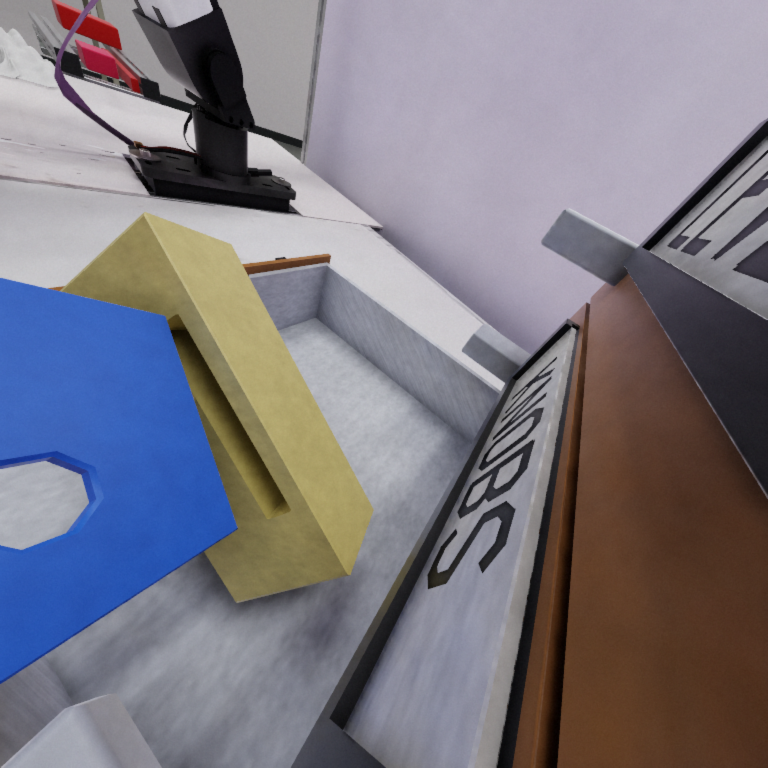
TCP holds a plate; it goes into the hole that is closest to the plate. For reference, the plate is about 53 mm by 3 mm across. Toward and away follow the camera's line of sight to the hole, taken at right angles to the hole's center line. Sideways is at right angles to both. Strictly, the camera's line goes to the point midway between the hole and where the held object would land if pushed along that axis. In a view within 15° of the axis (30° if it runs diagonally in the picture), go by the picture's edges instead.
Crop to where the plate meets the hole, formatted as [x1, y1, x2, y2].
[0, 230, 450, 680]
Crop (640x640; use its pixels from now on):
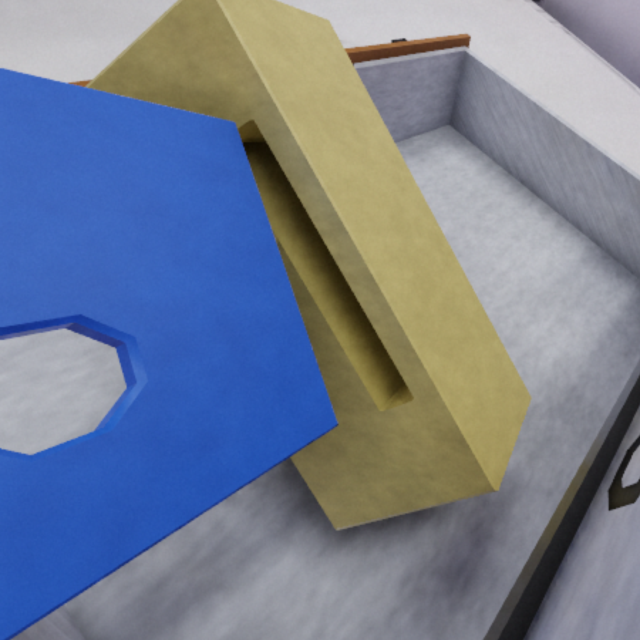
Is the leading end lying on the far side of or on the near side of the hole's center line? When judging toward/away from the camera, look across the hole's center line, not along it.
near side
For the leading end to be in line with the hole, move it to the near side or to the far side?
far side
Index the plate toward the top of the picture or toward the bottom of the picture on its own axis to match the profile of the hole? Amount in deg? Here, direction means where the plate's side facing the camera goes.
down, 0.1°
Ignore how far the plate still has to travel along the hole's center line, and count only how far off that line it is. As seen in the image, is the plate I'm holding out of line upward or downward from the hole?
upward
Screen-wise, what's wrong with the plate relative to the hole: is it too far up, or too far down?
It's too far up on the screen.
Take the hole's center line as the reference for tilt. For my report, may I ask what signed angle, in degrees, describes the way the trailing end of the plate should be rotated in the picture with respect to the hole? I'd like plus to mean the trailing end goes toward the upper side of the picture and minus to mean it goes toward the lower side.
-13.1°
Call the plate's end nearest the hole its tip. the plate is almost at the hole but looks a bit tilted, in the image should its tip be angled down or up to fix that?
its tip should be angled up.
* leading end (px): (279, 269)
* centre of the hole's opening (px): (320, 274)
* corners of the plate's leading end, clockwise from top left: (224, 129), (236, 121), (340, 424), (325, 429)
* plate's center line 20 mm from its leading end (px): (111, 291)
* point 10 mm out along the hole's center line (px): (272, 296)
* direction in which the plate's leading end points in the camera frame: [0.27, 0.00, 0.96]
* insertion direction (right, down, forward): [0.20, -0.22, 0.95]
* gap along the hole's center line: 8 mm
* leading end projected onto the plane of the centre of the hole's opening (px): (318, 253)
